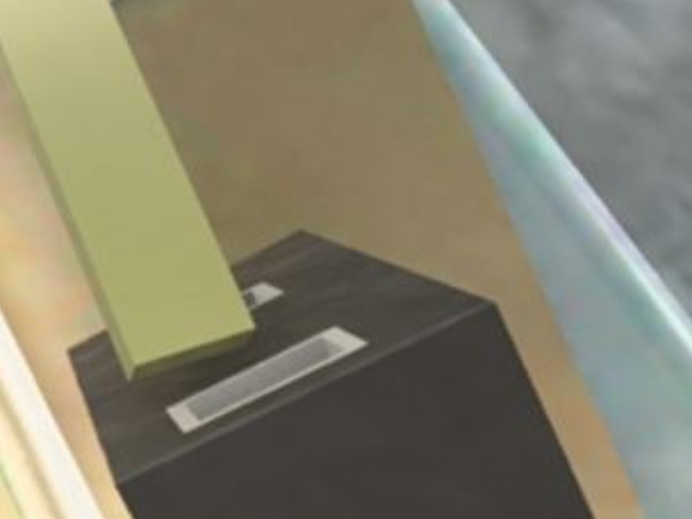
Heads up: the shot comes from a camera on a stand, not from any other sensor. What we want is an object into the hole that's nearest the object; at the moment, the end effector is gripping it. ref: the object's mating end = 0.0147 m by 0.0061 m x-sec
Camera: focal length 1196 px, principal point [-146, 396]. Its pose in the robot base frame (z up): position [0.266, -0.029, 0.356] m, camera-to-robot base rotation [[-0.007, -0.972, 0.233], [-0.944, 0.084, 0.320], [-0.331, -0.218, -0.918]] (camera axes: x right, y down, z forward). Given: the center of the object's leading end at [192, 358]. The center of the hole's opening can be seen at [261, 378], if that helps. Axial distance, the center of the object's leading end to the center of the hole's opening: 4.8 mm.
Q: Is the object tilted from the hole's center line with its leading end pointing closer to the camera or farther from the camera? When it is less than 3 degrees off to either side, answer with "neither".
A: closer

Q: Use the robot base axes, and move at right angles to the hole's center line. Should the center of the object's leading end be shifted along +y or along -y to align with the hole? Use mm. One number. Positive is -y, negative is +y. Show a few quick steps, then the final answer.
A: Move right ≈ 5.9 mm, along [0.35, -0.93, 0.07]
Move farther from the camera ≈ -3.0 mm, along [0.48, 0.12, -0.87]
y: 5.9 × -0.93 + -3.0 × 0.12 = -5.8 mm
So: 5.8

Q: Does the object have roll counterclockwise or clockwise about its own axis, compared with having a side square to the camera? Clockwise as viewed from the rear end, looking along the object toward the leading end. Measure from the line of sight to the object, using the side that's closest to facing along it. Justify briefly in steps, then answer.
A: Across its leading end, its midline runs from [133, 379] to [251, 337]
Square to the camera, that would run from [133, 382] to [252, 333]
So it's rolled about 13° counterclockwise
So: counterclockwise

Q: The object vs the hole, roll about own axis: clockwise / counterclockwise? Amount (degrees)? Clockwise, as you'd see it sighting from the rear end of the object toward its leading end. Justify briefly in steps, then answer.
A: Across its leading end, its midline runs from [133, 379] to [251, 337]
Matched to the hole, that would run from [132, 381] to [252, 334]
So it's rolled about 10° counterclockwise
So: counterclockwise, 10 degrees

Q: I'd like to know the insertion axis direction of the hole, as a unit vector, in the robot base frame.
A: [-0.80, -0.34, -0.49]

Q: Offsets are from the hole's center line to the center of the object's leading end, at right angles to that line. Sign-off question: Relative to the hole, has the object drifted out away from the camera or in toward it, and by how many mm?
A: Out away from the camera, 3.0 mm

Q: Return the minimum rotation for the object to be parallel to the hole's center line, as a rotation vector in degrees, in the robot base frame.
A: [8, -25, 4]
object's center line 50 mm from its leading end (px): [41, 9]
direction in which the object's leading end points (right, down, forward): [0.31, 0.91, -0.27]
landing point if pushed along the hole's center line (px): [210, 393]
